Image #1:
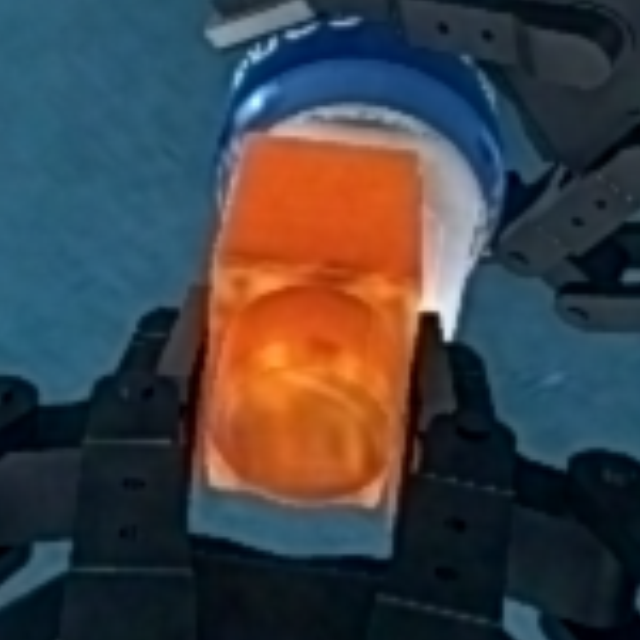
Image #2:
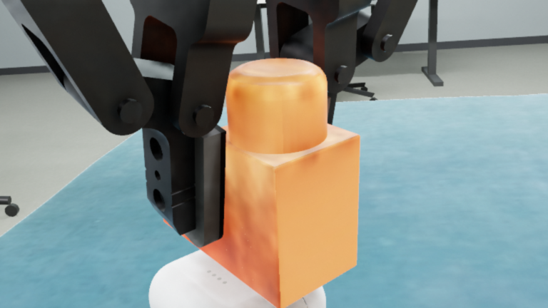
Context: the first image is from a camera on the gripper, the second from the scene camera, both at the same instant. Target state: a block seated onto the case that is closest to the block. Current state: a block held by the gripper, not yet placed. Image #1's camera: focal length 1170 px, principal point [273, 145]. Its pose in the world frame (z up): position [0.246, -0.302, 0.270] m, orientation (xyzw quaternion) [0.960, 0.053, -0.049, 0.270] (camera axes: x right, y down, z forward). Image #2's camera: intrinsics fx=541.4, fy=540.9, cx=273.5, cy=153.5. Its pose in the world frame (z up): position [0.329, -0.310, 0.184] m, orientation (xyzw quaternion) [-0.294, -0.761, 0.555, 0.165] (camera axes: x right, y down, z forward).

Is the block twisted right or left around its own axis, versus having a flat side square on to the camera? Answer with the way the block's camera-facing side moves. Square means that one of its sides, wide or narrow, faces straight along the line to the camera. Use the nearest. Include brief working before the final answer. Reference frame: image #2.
Across its leading end, its midline runs from [213, 260] to [288, 225]
Square to the camera, that would run from [205, 245] to [299, 238]
So it's rolled about 36° right
So: Right
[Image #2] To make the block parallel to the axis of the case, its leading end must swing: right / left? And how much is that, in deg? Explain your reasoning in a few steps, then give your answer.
Leading end at [252, 242]
50 mm back along its center line: [242, 89]
If it were straight, that would be at [237, 85]
The difference has a component of 4.9 px right
At about 3.58 px/mm, that's 4.9 / 3.58 = 1.4 mm
Its rear end leans asin(1.4 / 50) = 2° that way, so its leading end points left
So: Right, 2°
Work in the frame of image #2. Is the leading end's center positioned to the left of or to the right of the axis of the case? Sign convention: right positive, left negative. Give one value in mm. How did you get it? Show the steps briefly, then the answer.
Leading end at [252, 242], case at [232, 269]
Gap along the axis ≈ 9.4 mm
Pushed straight on, it lands at [255, 268]
Its miss has a component of 22.9 px right
Scale that way ≈ 3.14 px/mm
Offset = 22.9 / 3.14 = 7.3 mm
So: 7.3
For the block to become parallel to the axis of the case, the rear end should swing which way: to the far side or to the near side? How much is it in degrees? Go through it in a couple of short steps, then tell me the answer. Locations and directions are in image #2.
Leading end at [252, 242]
50 mm back along its center line: [242, 89]
If it were straight, that would be at [237, 85]
The difference has a component of 3.1 px to the near side
At about 0.75 px/mm, that's 3.1 / 0.75 = 4.1 mm
Its rear end leans asin(4.1 / 50) = 5° that way, so its leading end points to the far side
So: Far side, 5°
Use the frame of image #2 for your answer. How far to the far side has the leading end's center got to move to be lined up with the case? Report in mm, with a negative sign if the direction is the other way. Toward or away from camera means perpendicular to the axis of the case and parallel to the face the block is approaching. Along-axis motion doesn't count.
1.0
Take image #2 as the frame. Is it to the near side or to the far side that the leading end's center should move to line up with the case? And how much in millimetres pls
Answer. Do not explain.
Far side, 1.0 mm
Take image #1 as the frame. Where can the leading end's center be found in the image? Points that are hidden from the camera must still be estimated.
[315, 290]
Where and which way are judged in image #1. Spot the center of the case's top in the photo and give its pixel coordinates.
[347, 283]
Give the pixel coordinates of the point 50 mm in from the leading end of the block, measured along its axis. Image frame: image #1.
[294, 483]
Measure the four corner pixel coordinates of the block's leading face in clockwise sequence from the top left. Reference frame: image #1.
[246, 129], [419, 149], [376, 432], [225, 413]
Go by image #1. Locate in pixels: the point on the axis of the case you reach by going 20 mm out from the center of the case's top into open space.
[339, 353]
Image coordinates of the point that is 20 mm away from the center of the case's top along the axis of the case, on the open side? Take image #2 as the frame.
[225, 212]
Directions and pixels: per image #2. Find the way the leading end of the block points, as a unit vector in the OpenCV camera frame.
[0.04, 0.91, 0.40]
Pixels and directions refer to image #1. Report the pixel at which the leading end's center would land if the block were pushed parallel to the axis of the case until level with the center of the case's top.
[320, 259]
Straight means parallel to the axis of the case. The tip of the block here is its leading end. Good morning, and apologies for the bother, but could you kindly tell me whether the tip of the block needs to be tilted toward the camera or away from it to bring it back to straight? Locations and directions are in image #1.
Toward
